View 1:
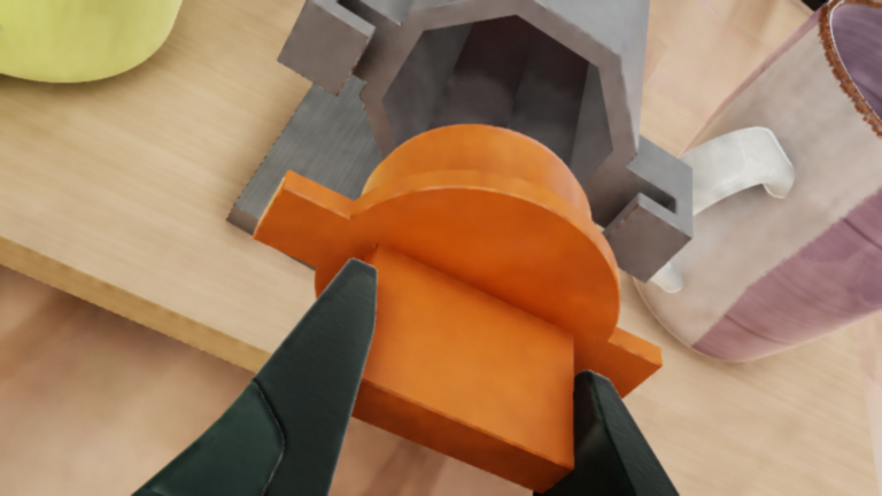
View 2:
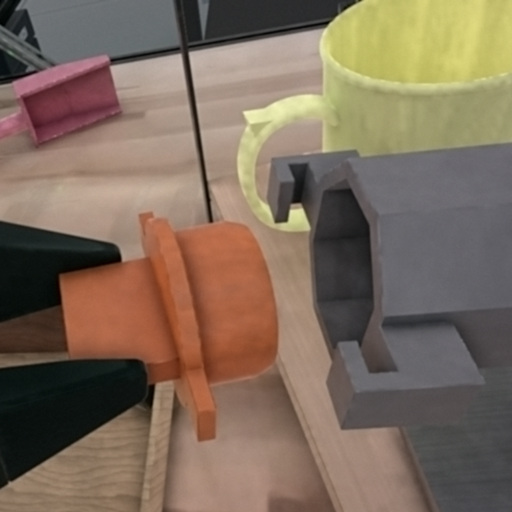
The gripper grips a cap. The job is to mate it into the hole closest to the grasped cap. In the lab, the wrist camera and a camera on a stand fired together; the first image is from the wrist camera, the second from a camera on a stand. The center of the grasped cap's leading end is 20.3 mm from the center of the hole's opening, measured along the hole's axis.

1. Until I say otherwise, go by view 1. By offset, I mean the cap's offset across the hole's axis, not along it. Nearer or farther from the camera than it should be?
farther
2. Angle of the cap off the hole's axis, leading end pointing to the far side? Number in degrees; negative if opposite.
-4
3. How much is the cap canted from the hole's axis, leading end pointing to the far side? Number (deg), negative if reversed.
-4
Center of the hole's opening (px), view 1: (495, 125)
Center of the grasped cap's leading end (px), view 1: (475, 210)
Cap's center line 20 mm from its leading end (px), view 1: (466, 295)
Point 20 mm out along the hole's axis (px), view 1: (476, 185)
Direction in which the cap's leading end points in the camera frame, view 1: [0.10, -0.68, 0.73]
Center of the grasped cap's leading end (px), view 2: (253, 296)
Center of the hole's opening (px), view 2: (339, 270)
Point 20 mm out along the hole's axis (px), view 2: (253, 276)
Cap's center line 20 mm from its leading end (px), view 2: (172, 312)
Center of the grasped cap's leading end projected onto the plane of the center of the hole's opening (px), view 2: (338, 289)
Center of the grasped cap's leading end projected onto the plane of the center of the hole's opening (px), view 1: (495, 147)
